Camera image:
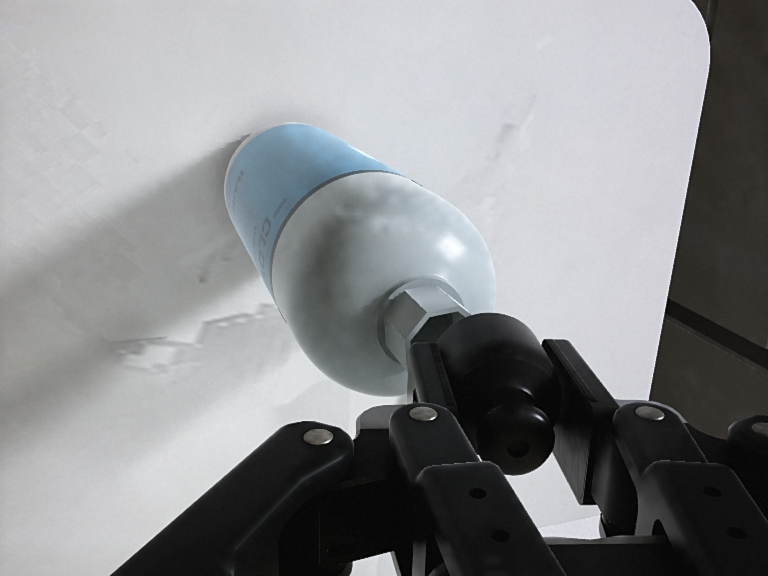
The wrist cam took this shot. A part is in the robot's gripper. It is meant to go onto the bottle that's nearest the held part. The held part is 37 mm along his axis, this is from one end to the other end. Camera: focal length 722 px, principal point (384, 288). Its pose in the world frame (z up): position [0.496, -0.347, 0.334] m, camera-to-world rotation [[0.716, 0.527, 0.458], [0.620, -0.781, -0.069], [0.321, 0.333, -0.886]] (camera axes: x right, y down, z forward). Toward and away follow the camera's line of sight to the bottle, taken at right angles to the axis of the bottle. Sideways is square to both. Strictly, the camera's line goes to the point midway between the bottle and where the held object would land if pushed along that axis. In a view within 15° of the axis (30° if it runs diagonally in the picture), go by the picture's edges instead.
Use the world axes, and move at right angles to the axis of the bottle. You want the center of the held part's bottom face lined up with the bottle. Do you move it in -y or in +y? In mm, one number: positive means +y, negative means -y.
-3.5
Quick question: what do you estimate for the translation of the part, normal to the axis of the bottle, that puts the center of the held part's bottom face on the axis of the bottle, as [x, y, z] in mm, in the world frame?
[-5.7, -3.5, 0.0]
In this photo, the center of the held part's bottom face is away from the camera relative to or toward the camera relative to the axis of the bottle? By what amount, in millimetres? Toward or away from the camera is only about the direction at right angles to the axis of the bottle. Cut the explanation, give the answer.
away, 5.3 mm
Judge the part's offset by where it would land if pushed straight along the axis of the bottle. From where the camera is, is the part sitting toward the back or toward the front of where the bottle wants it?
back
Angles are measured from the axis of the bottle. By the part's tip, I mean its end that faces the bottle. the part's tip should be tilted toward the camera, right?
yes
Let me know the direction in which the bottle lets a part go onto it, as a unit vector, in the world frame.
[0.00, 0.00, -1.00]
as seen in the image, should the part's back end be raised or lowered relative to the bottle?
it should be raised.
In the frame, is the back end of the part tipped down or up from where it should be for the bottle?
down
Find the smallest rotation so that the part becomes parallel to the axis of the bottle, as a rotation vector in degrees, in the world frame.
[-11, 12, 0]
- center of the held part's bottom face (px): (484, 362)
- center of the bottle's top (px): (445, 347)
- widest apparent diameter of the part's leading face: 114 px
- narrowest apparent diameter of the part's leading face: 100 px
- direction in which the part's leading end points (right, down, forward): [-0.05, -0.36, 0.93]
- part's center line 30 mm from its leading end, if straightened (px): (549, 424)
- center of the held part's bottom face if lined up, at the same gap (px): (459, 362)
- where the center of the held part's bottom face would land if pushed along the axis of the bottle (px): (469, 347)
